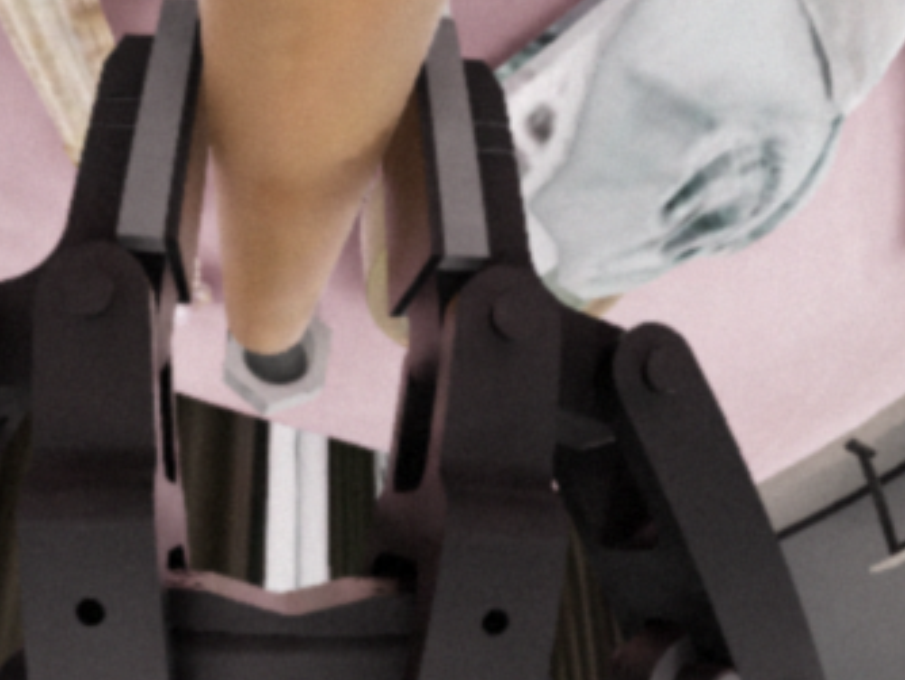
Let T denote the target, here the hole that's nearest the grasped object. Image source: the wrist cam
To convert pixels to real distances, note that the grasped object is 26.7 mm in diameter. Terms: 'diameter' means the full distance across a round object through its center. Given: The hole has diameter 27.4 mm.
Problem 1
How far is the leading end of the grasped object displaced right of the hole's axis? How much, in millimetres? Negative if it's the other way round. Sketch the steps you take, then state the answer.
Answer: Leading end at (266, 314), hole at (278, 348)
Gap along the axis ≈ 32.0 mm
Pushed straight in, it lands at (262, 338)
Its miss has a component of 16.8 px left
Scale that way ≈ 2.7 px/mm
Offset = 16.8 / 2.7 = 6.2 mm
Final answer: -6.2
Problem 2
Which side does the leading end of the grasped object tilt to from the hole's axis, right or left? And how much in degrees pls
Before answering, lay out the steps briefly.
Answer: Leading end at (266, 314)
50 mm back along its center line: (274, 270)
If it were straight, that would be at (278, 260)
The difference has a component of 3.8 px left
At about 3.92 px/mm, that's 3.8 / 3.92 = 1.0 mm
Its back end leans asin(1.0 / 50) = 1° that way, so its leading end points right
Final answer: Right, 1°
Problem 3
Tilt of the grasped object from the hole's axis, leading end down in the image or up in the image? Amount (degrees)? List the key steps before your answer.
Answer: Leading end at (266, 314)
50 mm back along its center line: (274, 270)
If it were straight, that would be at (278, 260)
The difference has a component of 10.1 px down in the image
At about 3.68 px/mm, that's 10.1 / 3.68 = 2.7 mm
Its back end leans asin(2.7 / 50) = 3° that way, so its leading end points up in the image
Final answer: Up, 3°
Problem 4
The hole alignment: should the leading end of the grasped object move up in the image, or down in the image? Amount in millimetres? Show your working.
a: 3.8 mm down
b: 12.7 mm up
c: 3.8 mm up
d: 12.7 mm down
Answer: Leading end at (266, 314), hole at (278, 348)
Gap along the axis ≈ 32.0 mm
Pushed straight in, it lands at (262, 338)
Its miss has a component of 9.9 px up in the image
Scale that way ≈ 2.61 px/mm
Offset = 9.9 / 2.61 = 3.8 mm
Final answer: a
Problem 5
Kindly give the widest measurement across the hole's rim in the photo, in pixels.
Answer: 74 px
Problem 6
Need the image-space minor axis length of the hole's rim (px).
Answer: 71 px
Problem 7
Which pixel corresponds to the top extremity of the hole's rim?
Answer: (278, 313)
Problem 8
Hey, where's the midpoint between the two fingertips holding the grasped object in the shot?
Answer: (303, 80)
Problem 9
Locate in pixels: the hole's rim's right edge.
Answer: (315, 349)
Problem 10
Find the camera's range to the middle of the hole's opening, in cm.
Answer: 24.7 cm
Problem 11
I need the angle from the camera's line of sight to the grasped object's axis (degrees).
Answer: 13°
